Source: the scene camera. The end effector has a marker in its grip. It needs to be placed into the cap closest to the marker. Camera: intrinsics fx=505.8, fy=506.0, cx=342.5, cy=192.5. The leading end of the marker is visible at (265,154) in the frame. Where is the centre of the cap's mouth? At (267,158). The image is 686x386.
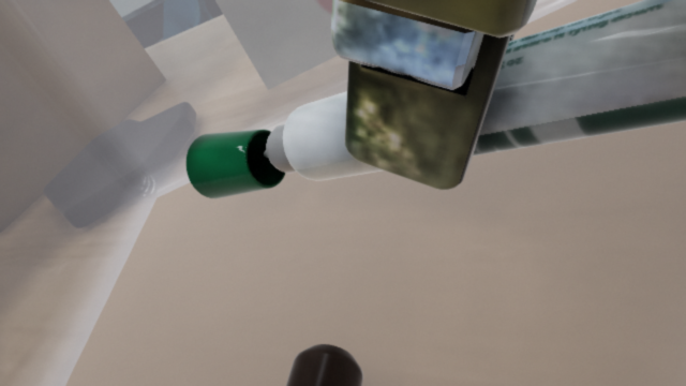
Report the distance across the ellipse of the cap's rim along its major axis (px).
54
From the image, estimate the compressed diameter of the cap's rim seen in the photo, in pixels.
38
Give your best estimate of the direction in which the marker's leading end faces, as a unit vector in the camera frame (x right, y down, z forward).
[-0.75, 0.10, 0.65]
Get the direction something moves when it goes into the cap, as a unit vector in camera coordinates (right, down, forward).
[-0.79, 0.05, 0.61]
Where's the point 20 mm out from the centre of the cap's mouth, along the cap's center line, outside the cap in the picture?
(328,150)
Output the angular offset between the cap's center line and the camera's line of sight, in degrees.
44.5
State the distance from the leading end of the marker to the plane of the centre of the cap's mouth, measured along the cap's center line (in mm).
1
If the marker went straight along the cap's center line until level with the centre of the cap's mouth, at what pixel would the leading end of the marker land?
(261,154)
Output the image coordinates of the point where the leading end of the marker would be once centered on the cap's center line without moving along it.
(271,158)
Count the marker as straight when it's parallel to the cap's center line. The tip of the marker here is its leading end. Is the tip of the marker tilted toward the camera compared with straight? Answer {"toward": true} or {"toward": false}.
{"toward": false}
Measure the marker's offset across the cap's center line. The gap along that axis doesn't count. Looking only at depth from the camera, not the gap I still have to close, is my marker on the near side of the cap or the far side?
It's on the near side.
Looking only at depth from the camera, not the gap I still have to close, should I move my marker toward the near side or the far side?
Toward the far side.
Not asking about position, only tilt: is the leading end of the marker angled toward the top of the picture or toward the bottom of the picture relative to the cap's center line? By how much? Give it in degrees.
3.3 deg down
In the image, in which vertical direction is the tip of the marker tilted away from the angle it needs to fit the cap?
Down
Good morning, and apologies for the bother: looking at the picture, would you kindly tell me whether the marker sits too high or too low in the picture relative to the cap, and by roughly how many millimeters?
Too high, by 1 mm
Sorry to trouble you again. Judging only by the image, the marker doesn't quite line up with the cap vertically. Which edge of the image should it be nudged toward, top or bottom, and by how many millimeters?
Bottom, 1 mm
